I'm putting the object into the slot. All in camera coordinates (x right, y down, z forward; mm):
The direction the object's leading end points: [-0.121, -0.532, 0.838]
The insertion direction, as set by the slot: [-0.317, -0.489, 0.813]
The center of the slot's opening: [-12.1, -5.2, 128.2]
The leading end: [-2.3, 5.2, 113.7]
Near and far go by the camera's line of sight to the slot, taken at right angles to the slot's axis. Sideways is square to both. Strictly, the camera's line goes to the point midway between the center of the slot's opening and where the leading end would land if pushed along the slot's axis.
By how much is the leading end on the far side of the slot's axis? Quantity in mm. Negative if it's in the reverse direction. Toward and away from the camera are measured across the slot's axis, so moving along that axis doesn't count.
2.7
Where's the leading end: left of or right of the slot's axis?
right
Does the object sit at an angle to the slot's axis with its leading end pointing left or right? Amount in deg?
right, 11 deg
